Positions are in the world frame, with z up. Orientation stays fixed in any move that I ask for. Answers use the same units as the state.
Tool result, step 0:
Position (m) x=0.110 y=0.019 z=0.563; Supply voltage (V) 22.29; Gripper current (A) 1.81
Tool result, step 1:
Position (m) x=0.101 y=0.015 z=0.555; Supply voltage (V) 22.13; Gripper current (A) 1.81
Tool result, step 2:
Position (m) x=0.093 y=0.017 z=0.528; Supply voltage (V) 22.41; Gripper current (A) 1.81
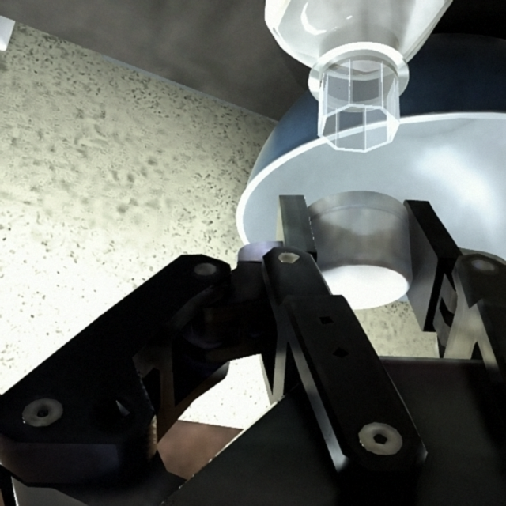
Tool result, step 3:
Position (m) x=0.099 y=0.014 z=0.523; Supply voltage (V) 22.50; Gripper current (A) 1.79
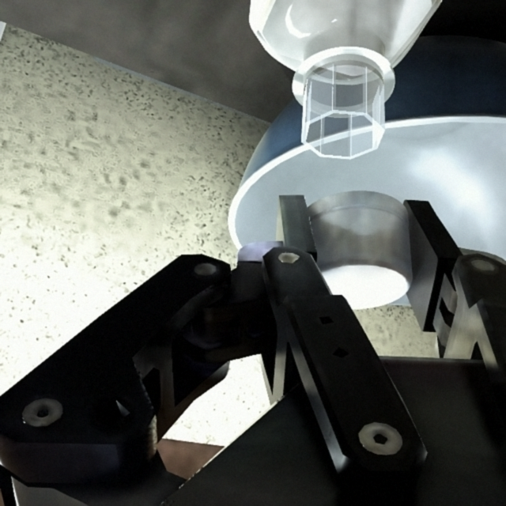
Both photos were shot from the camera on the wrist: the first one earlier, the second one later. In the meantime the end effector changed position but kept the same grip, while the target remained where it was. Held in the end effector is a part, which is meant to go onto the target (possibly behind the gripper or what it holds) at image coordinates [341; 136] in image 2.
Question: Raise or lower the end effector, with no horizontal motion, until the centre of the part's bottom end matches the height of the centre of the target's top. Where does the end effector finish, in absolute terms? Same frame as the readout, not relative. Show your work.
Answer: Now at x=0.099 y=0.014 z=0.523
Move by x=0.000 y=0.000 z=-0.030
x: 0.099 + 0.000 = 0.099
y: 0.014 + 0.000 = 0.014
z: 0.523 - 0.030 = 0.493
=> x=0.099 y=0.014 z=0.493
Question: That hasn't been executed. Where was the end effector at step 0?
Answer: x=0.110 y=0.019 z=0.563
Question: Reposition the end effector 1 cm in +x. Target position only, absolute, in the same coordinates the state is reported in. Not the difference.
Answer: x=0.109 y=0.014 z=0.523
